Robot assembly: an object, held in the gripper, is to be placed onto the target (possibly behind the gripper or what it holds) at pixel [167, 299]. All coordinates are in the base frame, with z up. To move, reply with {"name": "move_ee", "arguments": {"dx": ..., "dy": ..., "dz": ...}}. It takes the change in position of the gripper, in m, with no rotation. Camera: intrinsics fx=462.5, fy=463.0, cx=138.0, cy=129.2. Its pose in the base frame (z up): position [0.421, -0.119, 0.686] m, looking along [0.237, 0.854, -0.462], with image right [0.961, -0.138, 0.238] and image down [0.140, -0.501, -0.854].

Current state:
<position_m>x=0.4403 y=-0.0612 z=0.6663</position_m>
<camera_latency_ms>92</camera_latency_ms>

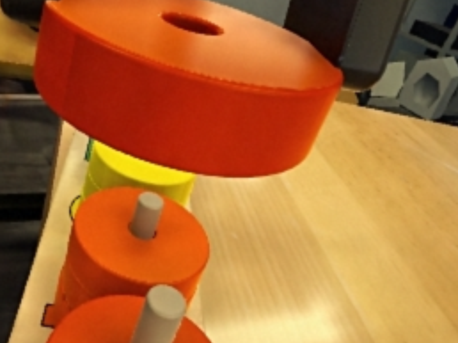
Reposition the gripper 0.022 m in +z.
{"name": "move_ee", "arguments": {"dx": 0.0000, "dy": 0.0000, "dz": 0.0220}}
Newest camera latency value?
92 ms
